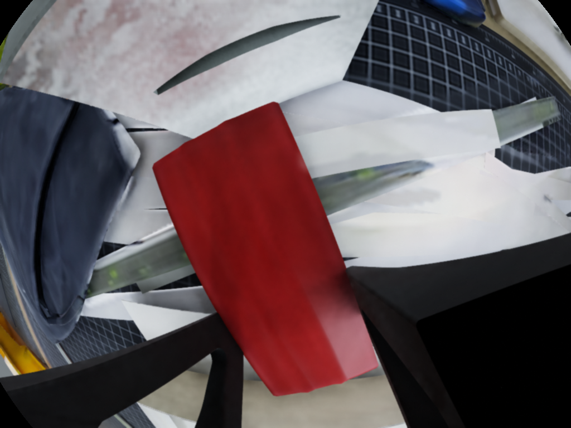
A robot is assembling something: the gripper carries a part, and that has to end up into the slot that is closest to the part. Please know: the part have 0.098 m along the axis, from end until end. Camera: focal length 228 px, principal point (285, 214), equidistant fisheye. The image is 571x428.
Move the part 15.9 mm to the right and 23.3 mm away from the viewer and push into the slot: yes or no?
No. That move goes the wrong way. Shift the part 15.9 mm to the right and 23.3 mm toward the viewer. Then push it straight in.
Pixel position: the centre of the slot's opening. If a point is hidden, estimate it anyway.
(244, 45)
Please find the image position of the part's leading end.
(208, 132)
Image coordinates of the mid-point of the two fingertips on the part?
(289, 307)
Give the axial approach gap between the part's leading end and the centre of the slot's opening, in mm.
7.9
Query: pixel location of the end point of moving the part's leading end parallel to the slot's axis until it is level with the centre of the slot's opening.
(200, 110)
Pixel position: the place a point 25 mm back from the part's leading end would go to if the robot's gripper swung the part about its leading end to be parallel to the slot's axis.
(240, 210)
